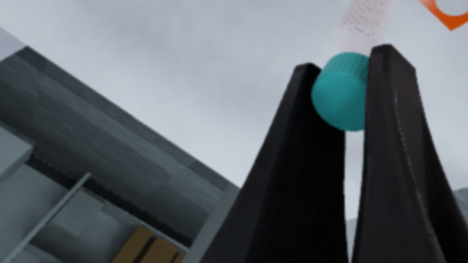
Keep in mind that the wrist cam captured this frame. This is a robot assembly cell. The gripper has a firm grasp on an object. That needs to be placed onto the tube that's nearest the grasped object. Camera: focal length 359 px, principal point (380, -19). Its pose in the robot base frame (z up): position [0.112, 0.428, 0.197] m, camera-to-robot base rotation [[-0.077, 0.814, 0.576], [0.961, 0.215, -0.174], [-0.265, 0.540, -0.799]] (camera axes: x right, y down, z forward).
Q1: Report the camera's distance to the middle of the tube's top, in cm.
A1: 11.6 cm

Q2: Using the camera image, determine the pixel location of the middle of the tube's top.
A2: (355, 43)

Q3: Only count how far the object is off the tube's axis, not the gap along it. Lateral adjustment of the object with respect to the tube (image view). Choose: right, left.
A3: Left

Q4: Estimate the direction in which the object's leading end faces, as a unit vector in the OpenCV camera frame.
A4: [0.25, -0.37, 0.90]

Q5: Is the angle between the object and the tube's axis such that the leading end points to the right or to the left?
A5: Right

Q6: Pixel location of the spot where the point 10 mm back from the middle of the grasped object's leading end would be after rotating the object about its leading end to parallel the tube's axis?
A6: (344, 107)

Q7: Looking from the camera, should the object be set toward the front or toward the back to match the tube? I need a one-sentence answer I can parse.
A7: It should be set toward the front.

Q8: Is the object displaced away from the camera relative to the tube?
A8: Yes

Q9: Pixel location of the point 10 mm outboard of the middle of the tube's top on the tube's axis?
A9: (344, 66)

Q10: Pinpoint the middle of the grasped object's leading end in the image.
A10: (356, 81)

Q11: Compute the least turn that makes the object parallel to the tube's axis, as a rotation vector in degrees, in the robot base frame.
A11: [0, 11, 0]

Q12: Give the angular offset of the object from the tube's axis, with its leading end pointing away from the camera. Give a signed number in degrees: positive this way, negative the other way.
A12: +11

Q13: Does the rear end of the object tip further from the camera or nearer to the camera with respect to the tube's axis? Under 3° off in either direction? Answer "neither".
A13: Nearer

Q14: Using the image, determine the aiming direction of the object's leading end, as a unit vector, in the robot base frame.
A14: [0.20, 0.01, -0.98]

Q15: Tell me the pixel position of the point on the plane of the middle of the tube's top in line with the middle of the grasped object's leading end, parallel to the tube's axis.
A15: (363, 63)

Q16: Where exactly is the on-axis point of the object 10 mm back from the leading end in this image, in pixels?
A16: (345, 102)

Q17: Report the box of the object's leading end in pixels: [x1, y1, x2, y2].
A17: [324, 51, 389, 109]

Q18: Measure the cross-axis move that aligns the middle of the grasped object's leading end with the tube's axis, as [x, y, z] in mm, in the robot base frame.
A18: [-8.0, -3.2, 0.0]
